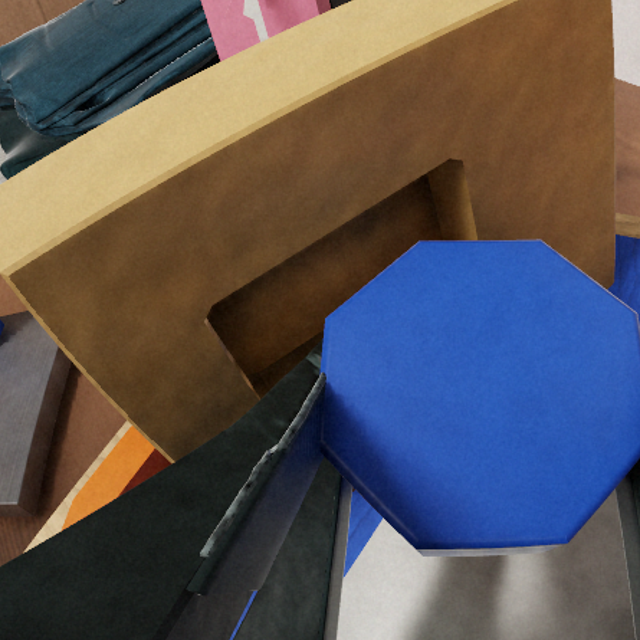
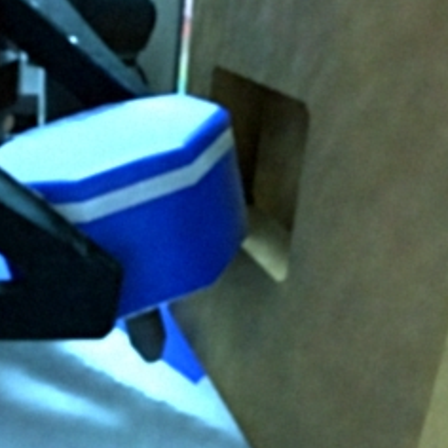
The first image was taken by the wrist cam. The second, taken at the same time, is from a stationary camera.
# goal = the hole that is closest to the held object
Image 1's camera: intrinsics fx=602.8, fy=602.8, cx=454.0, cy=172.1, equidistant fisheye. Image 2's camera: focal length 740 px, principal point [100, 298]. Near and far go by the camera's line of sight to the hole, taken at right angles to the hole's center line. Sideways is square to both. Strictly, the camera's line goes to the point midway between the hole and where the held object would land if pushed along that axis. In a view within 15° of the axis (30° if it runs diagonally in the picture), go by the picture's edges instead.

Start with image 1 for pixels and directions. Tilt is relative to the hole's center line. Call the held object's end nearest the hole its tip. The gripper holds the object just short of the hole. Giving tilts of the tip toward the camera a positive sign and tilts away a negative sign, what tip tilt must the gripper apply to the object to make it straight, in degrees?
-17.8°
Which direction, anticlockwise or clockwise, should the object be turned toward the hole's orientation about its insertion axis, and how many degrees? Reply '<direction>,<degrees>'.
clockwise,2.3
